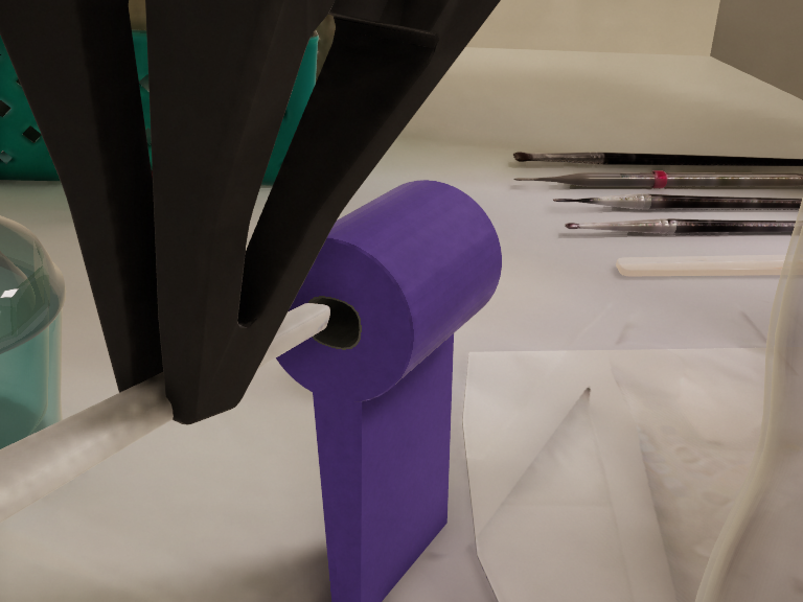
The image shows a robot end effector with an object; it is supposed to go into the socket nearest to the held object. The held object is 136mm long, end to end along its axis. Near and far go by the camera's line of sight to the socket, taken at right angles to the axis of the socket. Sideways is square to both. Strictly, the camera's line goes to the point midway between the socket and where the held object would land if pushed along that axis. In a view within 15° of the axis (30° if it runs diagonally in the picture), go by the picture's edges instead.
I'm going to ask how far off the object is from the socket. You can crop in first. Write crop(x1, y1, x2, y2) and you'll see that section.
crop(240, 180, 420, 360)
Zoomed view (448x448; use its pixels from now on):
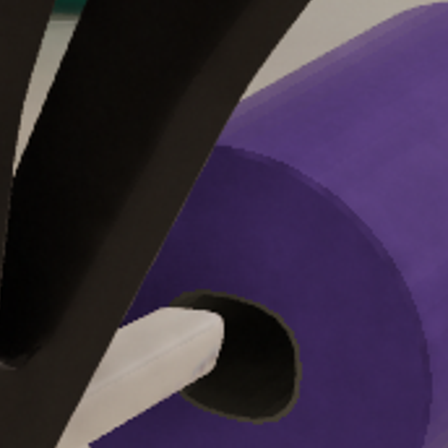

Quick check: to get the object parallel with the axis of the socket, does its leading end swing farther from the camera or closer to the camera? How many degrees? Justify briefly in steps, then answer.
If it were straight, the object would be seen about 36° from end-on
It's seen about 33° from end-on
Its back end leans 36 - 33 = 3° closer to the camera, so its leading end points farther from the camera
Answer: closer, 3°

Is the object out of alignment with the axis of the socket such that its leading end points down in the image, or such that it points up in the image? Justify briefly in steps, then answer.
Leading end at (209, 327)
10 mm back along its center line: (138, 365)
If it were straight, that would be at (138, 375)
The difference has a component of 8.4 px up in the image
At about 14.67 px/mm, that's 8.4 / 14.67 = 0.6 mm
Its back end leans asin(0.6 / 10) = 3° that way, so its leading end points down in the image
Answer: down

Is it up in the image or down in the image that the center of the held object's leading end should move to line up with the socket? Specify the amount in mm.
down, 2.6 mm

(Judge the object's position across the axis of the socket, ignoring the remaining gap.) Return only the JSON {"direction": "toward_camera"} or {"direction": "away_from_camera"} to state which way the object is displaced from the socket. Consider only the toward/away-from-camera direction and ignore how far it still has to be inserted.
{"direction": "toward_camera"}

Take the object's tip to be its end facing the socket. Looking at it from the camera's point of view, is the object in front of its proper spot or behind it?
front

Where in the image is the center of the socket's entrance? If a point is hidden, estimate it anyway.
(230, 356)

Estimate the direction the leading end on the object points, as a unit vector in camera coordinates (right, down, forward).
[0.42, -0.25, 0.87]

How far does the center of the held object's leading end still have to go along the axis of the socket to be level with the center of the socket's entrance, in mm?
9.7 mm

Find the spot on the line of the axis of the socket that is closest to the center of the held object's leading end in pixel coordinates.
(166, 401)

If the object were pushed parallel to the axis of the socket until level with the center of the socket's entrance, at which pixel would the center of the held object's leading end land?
(272, 284)
